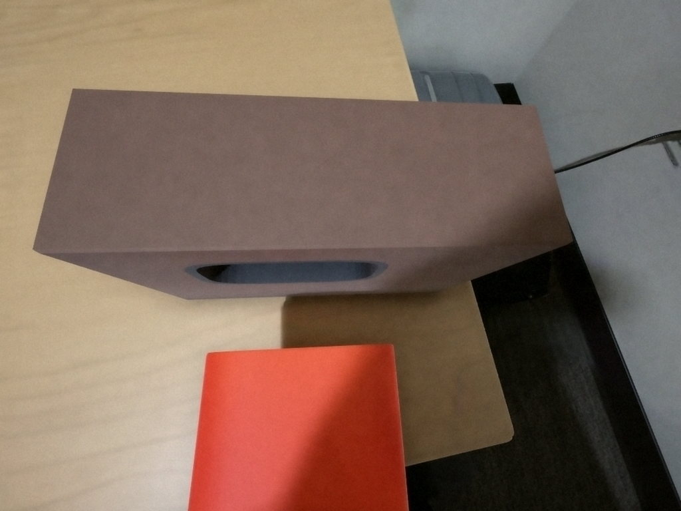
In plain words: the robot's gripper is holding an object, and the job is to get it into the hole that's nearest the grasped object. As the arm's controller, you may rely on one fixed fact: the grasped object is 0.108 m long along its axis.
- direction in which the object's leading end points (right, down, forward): [-0.04, -0.94, 0.35]

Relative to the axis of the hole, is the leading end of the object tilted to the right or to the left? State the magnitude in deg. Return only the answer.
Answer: 1° right

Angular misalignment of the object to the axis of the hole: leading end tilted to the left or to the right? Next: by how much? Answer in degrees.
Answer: 1° right
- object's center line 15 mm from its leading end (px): (302, 421)
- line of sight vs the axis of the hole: 78°

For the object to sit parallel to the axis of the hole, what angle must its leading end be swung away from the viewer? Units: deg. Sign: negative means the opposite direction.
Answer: -5

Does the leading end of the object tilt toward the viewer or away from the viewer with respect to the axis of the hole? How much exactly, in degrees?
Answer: 5° away
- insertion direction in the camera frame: [-0.05, -0.96, 0.27]
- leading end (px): (303, 348)
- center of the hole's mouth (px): (291, 274)
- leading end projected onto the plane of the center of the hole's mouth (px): (302, 272)

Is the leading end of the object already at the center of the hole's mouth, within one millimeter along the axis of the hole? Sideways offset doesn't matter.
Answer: no
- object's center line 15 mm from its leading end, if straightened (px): (304, 420)
